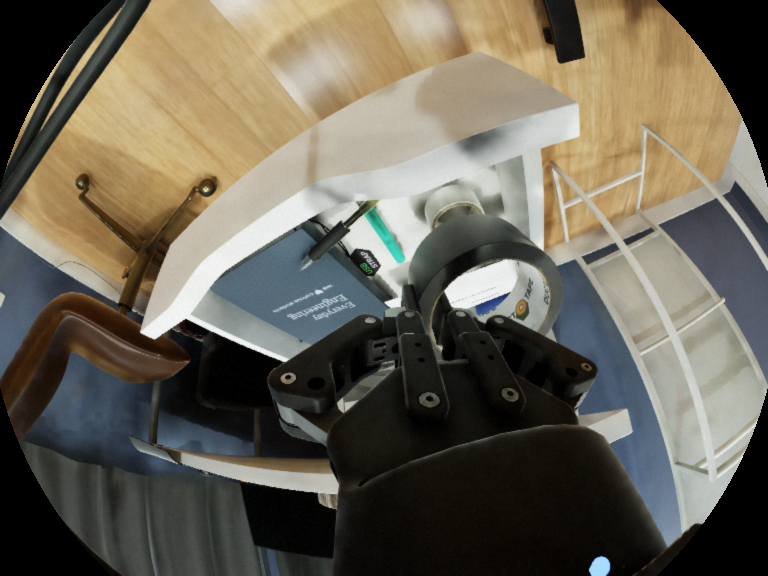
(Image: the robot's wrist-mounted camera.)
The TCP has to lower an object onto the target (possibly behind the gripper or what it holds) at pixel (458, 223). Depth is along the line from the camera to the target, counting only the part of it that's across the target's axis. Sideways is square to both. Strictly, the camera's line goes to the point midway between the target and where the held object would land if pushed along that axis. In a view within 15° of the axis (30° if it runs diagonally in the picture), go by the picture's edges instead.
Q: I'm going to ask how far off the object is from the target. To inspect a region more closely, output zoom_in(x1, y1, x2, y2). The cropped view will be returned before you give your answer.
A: zoom_in(370, 160, 570, 360)
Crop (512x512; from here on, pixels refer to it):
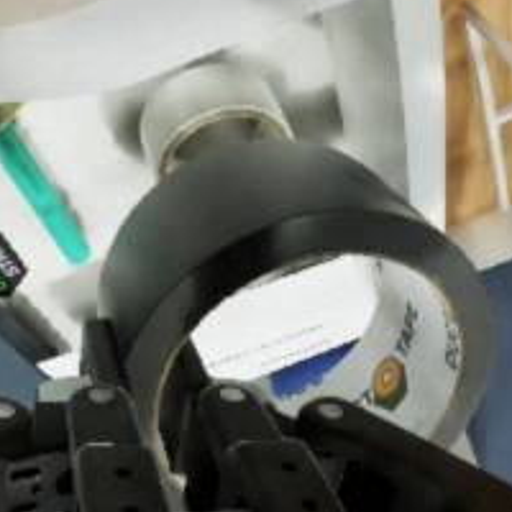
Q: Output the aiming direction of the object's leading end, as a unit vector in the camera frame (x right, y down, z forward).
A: [-0.01, -0.54, 0.84]
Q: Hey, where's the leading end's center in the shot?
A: (262, 296)
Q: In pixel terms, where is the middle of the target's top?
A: (226, 163)
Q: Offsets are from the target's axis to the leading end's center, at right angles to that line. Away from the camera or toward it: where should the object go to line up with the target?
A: Toward it
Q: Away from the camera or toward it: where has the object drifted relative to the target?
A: Away from it
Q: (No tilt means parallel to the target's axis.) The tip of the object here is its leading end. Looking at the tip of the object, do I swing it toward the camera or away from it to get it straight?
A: Toward
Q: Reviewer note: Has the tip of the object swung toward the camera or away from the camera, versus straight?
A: The tip has swung 24° away from the camera.
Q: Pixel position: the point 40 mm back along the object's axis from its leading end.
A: (306, 380)
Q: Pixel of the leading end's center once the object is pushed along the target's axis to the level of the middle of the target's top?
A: (217, 178)
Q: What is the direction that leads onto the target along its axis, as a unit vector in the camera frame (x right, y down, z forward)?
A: [-0.12, -0.83, 0.54]
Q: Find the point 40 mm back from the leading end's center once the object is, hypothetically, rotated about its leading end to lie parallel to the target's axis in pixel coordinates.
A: (303, 420)
